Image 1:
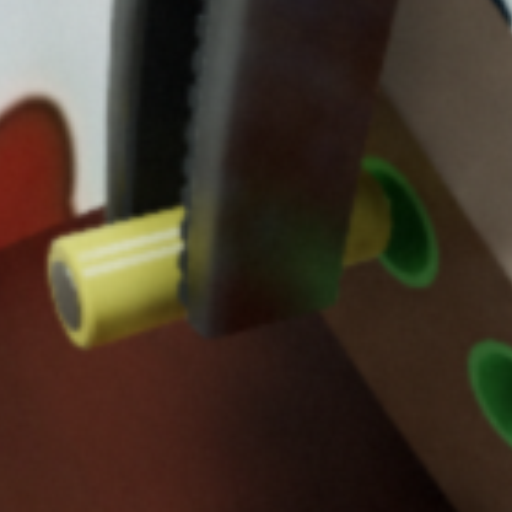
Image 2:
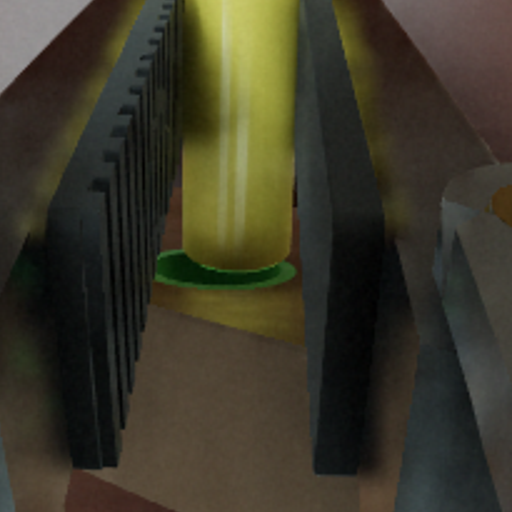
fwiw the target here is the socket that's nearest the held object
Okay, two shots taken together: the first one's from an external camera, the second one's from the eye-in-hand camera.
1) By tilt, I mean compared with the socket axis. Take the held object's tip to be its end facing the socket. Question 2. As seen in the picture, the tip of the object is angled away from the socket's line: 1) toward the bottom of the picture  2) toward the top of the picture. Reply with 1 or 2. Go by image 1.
1

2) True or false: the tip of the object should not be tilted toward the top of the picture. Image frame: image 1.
False

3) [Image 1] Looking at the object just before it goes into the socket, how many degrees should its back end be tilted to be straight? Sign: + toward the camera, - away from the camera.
-9°

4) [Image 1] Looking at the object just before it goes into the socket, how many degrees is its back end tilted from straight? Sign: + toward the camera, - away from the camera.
+9°

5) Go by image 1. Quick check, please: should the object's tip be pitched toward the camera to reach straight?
Yes

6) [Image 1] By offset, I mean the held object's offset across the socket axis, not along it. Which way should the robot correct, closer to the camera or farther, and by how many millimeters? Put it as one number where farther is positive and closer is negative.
-0.8 mm

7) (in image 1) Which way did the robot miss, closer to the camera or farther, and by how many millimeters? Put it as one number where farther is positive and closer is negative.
+0.8 mm

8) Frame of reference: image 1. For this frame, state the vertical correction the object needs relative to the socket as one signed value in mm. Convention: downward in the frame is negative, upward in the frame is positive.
-3.3 mm

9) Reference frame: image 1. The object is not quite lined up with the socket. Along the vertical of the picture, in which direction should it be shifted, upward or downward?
Downward
